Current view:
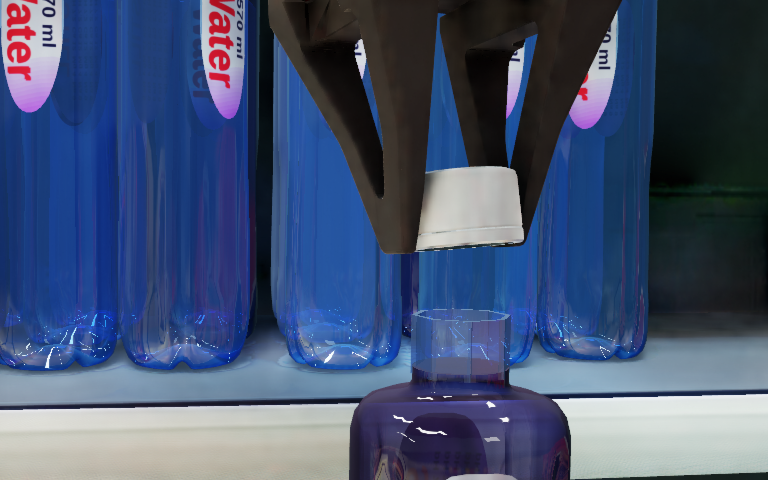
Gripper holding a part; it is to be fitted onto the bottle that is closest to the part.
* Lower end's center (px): [463, 246]
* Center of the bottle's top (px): [461, 314]
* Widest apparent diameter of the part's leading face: 121 px
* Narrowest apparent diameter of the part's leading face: 4 px
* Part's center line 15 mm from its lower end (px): [458, 191]
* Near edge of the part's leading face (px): [462, 245]
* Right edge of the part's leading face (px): [524, 241]
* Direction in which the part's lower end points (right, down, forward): [0.08, 1.00, -0.05]
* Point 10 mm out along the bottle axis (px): [462, 277]
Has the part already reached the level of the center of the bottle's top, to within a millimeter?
No
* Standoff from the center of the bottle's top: 18.1 mm
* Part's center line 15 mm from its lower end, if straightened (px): [464, 190]
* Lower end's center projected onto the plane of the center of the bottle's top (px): [462, 314]
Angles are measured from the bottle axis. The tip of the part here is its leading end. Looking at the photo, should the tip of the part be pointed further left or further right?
It should be pointed further left.
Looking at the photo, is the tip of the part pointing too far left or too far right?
It's pointing too far right.
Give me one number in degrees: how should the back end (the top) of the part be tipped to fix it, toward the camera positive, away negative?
+5°
